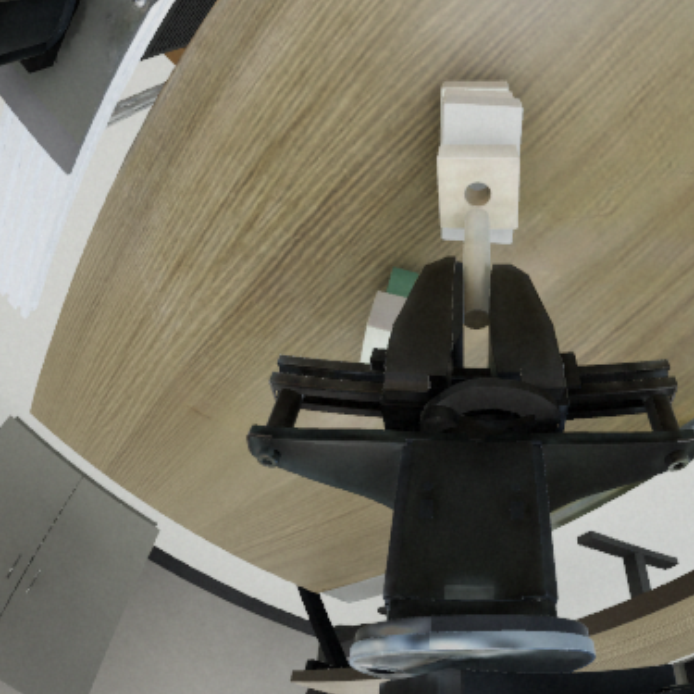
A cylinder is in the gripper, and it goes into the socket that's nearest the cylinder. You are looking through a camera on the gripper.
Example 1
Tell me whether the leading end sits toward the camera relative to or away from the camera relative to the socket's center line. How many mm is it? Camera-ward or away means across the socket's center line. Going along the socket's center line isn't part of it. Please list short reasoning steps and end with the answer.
Leading end at [477, 217], socket at [477, 194]
Gap along the axis ≈ 9.1 mm
Pushed straight in, it lands at [477, 206]
Its miss has a component of 11.9 px away from the camera
Scale that way ≈ 2.43 px/mm
Offset = 11.9 / 2.43 = 4.9 mm
So: away, 4.9 mm
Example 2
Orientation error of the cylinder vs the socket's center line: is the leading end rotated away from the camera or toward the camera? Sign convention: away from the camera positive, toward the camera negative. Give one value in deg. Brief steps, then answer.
Leading end at [477, 217]
30 mm back along its center line: [476, 274]
If it were straight, that would be at [476, 262]
The difference has a component of 13.6 px away from the camera
At about 2.71 px/mm, that's 13.6 / 2.71 = 5.0 mm
Its rear end leans asin(5.0 / 30) = 10° that way, so its leading end points toward the camera
So: -10
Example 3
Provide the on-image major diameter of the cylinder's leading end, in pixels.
24 px
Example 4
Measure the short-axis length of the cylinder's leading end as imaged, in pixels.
19 px
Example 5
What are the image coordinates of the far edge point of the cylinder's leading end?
[477, 227]
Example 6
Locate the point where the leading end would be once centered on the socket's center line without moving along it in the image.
[477, 205]
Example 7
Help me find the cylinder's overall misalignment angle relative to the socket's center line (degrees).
10°
